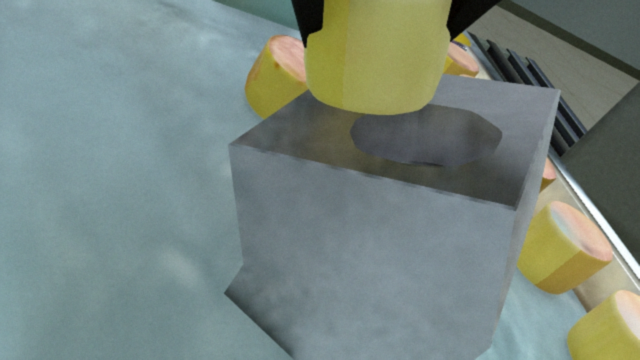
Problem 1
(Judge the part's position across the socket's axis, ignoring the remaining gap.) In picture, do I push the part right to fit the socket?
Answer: Yes

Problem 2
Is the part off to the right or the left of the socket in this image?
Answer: The left

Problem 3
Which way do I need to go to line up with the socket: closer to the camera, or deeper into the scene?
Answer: Closer to the camera.

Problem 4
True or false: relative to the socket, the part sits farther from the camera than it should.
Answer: True

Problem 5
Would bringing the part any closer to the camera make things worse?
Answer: No

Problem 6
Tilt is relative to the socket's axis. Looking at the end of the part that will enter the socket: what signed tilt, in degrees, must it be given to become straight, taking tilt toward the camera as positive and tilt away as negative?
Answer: -4.9°

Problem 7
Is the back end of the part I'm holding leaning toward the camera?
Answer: No.

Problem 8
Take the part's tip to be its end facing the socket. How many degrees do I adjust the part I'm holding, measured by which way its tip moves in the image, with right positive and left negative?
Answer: 5.2°
